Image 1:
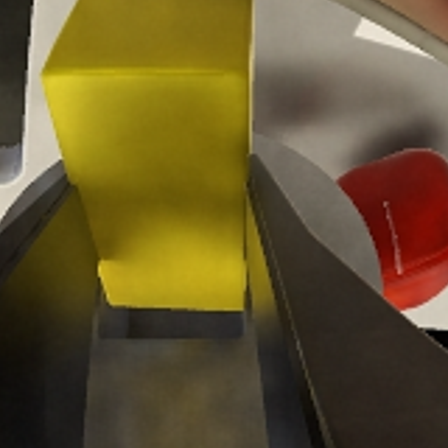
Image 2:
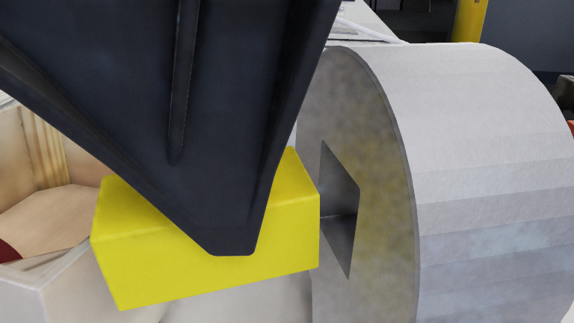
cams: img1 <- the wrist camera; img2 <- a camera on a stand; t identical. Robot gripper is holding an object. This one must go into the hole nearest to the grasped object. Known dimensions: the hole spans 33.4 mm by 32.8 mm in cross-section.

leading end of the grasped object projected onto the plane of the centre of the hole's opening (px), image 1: (186, 273)
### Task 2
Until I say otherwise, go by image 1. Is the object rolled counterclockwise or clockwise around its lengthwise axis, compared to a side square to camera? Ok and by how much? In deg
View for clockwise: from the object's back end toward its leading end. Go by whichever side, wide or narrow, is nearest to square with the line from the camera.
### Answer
12.6 degrees clockwise
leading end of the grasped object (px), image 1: (183, 254)
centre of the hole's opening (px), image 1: (172, 274)
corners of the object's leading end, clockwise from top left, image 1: (130, 203), (250, 206), (245, 313), (109, 307)
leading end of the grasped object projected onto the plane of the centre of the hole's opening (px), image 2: (331, 202)
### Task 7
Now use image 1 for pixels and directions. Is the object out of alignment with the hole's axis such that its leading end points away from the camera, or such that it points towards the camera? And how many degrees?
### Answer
4.9 degrees towards
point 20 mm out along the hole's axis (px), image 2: (272, 213)
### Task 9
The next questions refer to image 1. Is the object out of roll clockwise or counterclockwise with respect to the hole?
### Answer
clockwise
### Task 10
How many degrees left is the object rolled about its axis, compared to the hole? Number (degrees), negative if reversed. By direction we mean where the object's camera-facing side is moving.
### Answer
4.1
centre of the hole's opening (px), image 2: (334, 206)
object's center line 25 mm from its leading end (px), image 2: (228, 219)
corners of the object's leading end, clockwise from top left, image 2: (292, 143), (321, 195), (320, 269), (294, 212)
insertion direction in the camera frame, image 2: [0.97, -0.08, 0.23]
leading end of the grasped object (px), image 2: (306, 204)
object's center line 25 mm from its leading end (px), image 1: (172, 176)
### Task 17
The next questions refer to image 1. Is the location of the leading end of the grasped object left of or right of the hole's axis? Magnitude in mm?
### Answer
3.1 mm right
